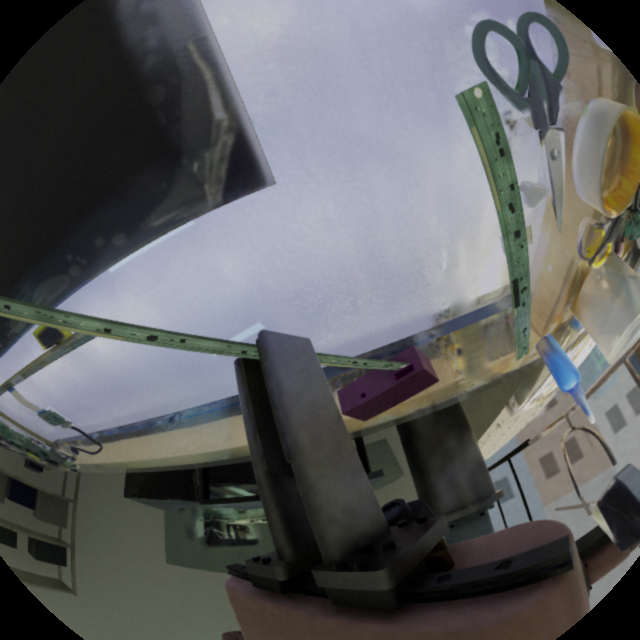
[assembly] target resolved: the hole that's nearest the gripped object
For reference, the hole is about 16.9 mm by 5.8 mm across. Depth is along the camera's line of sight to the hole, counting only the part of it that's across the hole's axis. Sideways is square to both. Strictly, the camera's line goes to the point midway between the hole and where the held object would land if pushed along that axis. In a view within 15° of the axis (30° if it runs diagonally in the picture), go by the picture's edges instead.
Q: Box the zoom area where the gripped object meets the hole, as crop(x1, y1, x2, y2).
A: crop(340, 330, 440, 430)
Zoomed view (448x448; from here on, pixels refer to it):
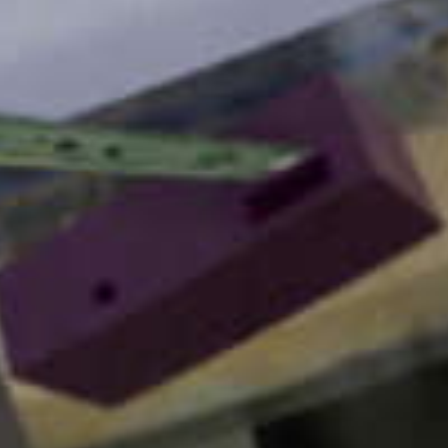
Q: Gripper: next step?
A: Swing the gripped object's rear end 14° up in the image and 8° away from the camera, pivoting on its leading end. Turn it 11° counterclockwise, as seen from its rear end. Shift the gripped object 3.2 mm down in the image and 1.7 mm towards the camera. Then slide it straight in.
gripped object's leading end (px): (284, 164)
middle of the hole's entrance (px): (286, 189)
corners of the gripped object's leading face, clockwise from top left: (254, 174), (313, 148), (315, 153), (256, 180)
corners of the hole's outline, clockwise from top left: (240, 200), (322, 150), (334, 178), (251, 227)
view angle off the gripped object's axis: 28°
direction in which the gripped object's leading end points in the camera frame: [0.71, 0.17, 0.68]
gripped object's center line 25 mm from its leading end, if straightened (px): (214, 113)
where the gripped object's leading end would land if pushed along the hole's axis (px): (290, 169)
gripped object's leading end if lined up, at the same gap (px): (280, 185)
